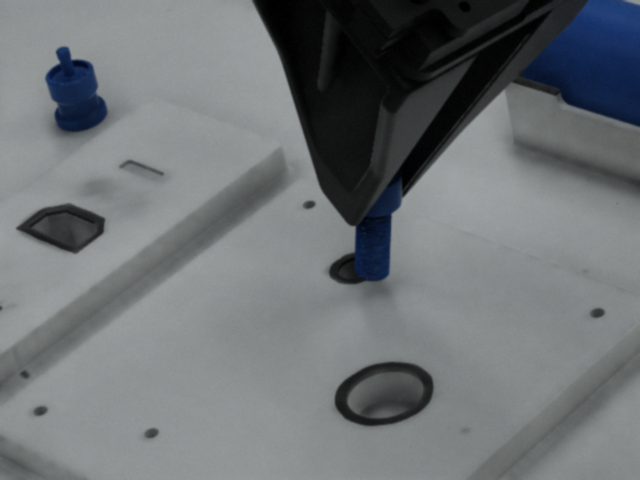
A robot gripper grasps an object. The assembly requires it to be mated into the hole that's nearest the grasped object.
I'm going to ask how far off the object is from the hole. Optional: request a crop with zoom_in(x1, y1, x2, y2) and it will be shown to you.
zoom_in(310, 170, 500, 360)
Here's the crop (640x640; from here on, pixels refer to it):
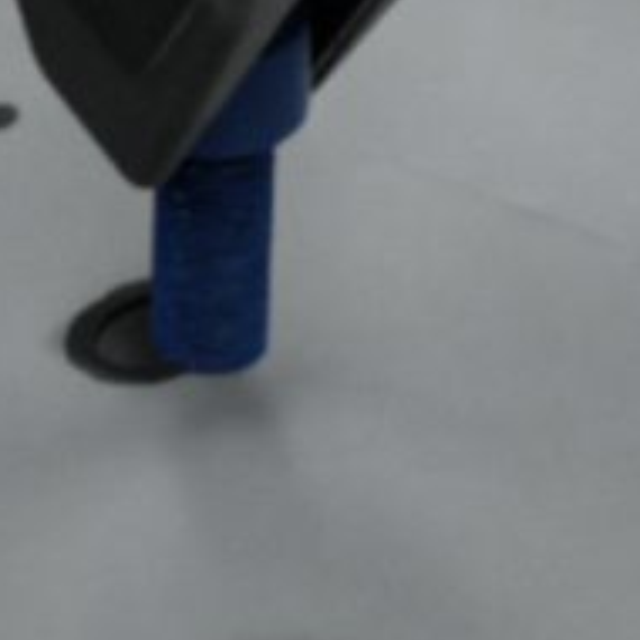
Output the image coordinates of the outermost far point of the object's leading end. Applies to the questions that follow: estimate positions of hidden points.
(201, 303)
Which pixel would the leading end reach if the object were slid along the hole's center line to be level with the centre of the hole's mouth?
(221, 395)
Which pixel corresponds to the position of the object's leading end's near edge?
(217, 377)
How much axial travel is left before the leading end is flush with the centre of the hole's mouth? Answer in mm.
5 mm
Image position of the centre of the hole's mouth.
(156, 329)
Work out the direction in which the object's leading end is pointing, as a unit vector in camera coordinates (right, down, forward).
[0.03, 0.79, 0.62]
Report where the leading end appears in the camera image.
(209, 340)
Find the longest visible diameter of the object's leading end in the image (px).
118 px
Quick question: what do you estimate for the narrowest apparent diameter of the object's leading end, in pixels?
74 px
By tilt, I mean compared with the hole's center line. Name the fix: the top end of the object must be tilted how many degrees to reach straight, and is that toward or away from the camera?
4 degrees away from the camera
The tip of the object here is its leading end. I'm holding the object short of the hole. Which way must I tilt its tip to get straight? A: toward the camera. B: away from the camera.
A
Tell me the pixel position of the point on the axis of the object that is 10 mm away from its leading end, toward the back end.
(207, 225)
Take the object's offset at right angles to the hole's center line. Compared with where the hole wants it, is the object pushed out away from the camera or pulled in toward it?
Pulled in
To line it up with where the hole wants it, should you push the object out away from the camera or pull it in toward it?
Push out
